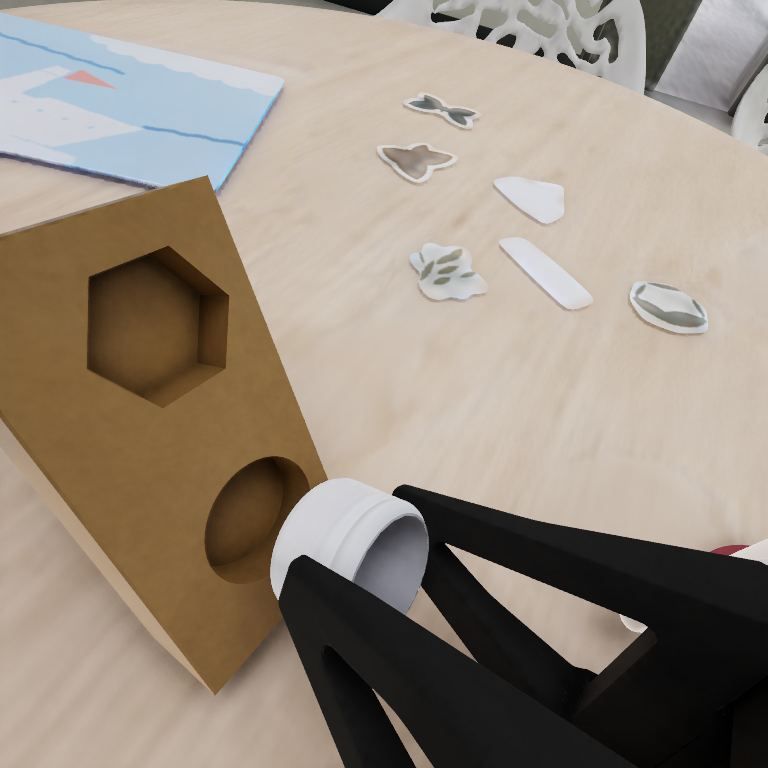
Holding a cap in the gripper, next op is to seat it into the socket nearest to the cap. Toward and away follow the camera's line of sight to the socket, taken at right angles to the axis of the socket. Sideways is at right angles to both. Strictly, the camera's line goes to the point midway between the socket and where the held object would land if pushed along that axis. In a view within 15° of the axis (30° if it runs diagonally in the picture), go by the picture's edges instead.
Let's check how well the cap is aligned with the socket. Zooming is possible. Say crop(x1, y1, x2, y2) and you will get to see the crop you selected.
crop(150, 420, 440, 710)
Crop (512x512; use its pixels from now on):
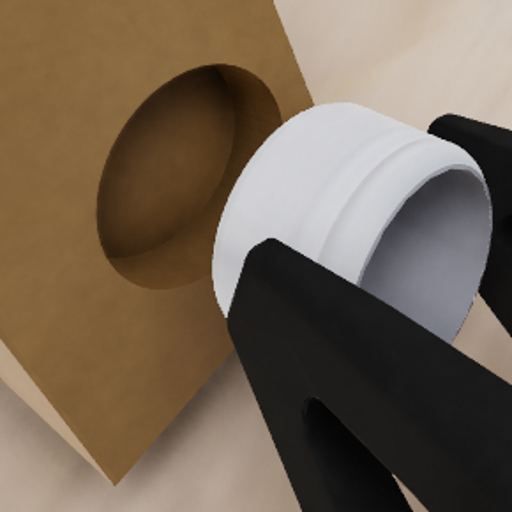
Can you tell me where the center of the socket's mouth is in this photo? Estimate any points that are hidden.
(199, 175)
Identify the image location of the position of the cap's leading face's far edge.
(357, 241)
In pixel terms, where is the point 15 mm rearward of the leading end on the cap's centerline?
(384, 258)
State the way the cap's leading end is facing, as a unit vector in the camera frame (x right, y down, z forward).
[-0.78, -0.18, 0.60]
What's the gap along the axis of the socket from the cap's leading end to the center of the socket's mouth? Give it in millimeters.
23.6 mm
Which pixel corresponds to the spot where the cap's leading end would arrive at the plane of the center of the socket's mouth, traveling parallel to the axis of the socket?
(193, 162)
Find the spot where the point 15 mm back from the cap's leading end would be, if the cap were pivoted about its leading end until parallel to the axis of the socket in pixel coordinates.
(383, 252)
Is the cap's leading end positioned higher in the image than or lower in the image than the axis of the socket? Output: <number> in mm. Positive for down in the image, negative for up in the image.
-1.3
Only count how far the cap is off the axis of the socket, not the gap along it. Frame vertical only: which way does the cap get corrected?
Toward the bottom
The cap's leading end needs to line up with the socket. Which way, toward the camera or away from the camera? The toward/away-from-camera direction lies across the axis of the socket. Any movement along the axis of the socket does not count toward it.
Away
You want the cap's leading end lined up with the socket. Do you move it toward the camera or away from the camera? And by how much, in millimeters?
2.5 mm away
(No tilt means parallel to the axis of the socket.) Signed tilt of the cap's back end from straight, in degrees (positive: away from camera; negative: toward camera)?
+2°
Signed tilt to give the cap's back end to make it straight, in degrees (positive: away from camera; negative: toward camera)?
-2°
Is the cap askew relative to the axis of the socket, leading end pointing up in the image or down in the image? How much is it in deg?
2 deg up
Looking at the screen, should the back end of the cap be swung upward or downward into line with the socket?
upward
